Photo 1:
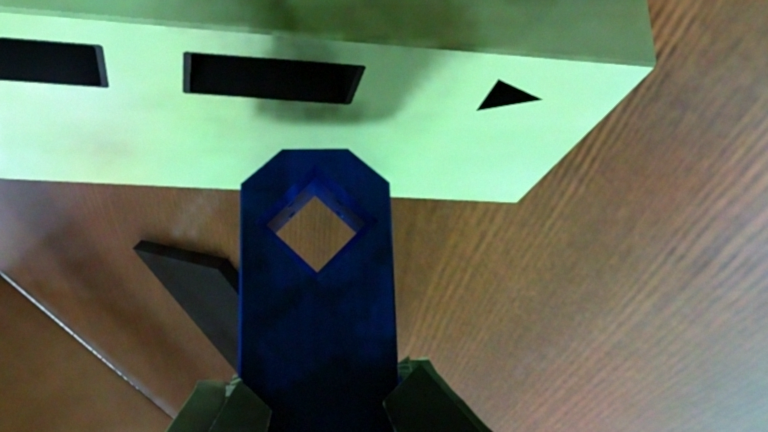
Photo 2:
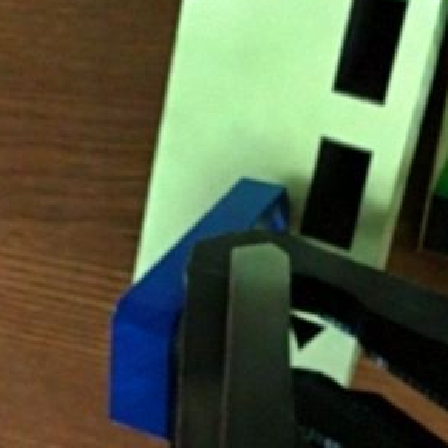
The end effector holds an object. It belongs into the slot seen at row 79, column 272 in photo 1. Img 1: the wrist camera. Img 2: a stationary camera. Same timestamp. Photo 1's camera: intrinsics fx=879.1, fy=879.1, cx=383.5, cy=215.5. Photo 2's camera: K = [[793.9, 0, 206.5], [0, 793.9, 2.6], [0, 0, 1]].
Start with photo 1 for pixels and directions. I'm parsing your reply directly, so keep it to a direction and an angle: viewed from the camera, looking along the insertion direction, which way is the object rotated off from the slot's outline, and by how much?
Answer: counterclockwise 8°
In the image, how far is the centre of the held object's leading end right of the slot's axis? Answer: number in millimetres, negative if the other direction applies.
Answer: 5.1
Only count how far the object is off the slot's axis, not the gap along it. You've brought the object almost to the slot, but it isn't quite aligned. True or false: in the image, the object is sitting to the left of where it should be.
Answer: False
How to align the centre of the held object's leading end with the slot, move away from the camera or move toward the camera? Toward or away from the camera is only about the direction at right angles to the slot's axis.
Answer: toward
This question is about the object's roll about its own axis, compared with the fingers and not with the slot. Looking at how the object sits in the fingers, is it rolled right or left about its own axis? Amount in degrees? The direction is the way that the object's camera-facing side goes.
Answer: 1 degree right
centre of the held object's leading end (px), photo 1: (314, 160)
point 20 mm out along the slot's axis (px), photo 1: (270, 243)
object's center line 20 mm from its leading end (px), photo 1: (317, 316)
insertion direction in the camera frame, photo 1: [-0.03, -0.94, 0.33]
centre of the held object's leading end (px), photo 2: (268, 218)
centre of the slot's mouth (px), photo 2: (335, 193)
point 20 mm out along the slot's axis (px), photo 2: (309, 238)
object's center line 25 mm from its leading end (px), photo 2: (217, 281)
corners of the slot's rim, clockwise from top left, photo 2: (322, 139), (371, 154), (349, 247), (301, 231)
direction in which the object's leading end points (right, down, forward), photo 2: [0.38, -0.14, 0.91]
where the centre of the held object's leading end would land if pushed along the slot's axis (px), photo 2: (276, 207)
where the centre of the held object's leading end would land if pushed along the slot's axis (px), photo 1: (314, 121)
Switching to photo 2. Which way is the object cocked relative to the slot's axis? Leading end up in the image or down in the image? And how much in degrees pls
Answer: 0 degrees
